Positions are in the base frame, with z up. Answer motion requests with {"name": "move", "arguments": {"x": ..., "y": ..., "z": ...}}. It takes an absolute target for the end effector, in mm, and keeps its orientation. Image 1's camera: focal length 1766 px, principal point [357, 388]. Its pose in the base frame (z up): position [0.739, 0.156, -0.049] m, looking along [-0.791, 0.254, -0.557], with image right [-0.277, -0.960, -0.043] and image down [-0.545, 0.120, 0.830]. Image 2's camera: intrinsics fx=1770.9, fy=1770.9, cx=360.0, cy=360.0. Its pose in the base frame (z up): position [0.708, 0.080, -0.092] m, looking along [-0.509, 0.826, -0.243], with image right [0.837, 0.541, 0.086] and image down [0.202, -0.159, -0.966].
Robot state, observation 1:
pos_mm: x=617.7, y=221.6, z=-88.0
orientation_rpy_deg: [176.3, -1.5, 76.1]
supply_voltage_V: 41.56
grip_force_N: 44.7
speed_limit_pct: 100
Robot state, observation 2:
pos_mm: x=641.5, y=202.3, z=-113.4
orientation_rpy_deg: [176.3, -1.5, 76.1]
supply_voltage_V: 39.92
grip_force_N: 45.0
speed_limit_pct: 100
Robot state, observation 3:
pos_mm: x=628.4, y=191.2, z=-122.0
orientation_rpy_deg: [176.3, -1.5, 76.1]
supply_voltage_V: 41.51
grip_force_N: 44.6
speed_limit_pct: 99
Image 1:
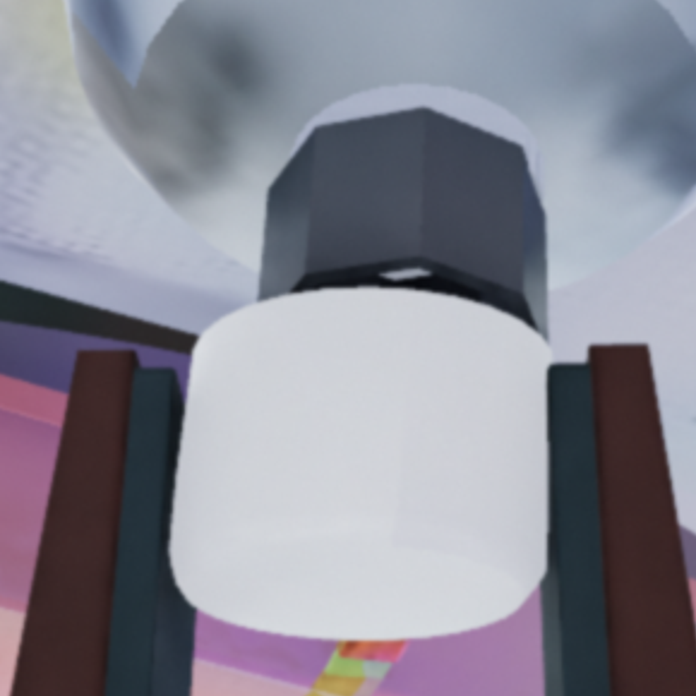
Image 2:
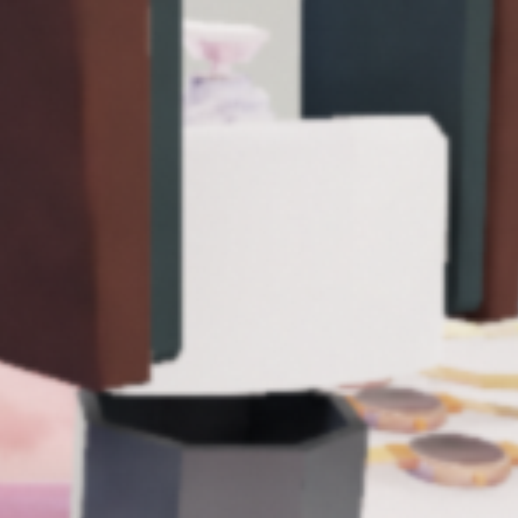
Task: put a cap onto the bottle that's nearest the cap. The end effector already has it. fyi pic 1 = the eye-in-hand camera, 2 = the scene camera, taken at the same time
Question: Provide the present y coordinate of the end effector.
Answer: 191.2

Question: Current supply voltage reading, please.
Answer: 41.51 V

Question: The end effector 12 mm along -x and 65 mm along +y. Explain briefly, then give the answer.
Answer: Now at x=628.4, y=191.2, z=-122.0
Move by x=-12.0, y=65.0, z=0.0
x: 628.4 - 12.0 = 616.4
y: 191.2 + 65.0 = 256.2
z: -122.0 + 0.0 = -122.0
So: {"name": "move", "arguments": {"x": 616.4, "y": 256.2, "z": -122.0}}
